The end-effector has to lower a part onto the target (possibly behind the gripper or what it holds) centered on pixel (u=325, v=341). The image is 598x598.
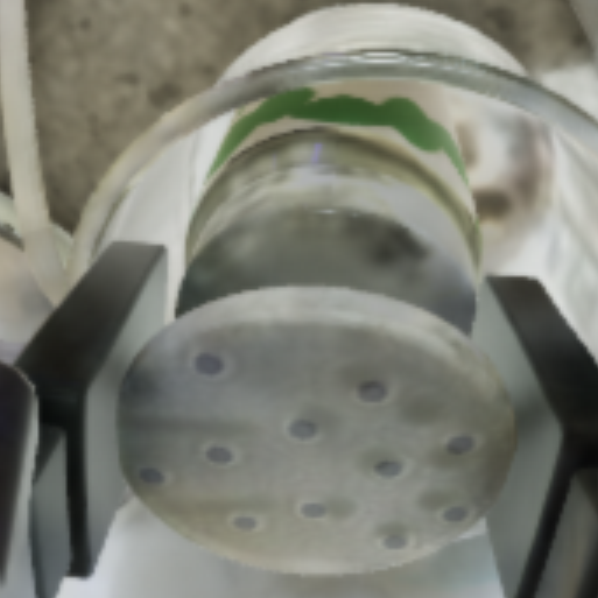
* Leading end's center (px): (314, 434)
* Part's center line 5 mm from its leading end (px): (311, 472)
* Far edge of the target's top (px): (314, 448)
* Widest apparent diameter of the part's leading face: 391 px
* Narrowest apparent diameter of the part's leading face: 263 px
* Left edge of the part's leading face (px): (120, 412)
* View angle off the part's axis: 47.3°
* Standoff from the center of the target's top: 26.0 mm
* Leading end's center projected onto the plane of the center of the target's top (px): (329, 291)
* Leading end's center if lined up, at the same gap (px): (310, 486)
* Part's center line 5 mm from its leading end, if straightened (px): (310, 470)
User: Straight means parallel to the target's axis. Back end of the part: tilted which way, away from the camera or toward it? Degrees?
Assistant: Away from the camera, 2.5°
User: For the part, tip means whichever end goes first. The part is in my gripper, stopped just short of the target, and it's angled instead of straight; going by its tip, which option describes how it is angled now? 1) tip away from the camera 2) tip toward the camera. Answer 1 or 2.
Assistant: 2
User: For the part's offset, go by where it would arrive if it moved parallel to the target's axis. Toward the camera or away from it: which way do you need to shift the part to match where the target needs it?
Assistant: Away
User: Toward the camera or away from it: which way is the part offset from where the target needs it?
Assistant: Toward
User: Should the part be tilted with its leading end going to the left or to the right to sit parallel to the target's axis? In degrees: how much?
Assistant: Right, 1.4°
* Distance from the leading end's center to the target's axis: 8.1 mm
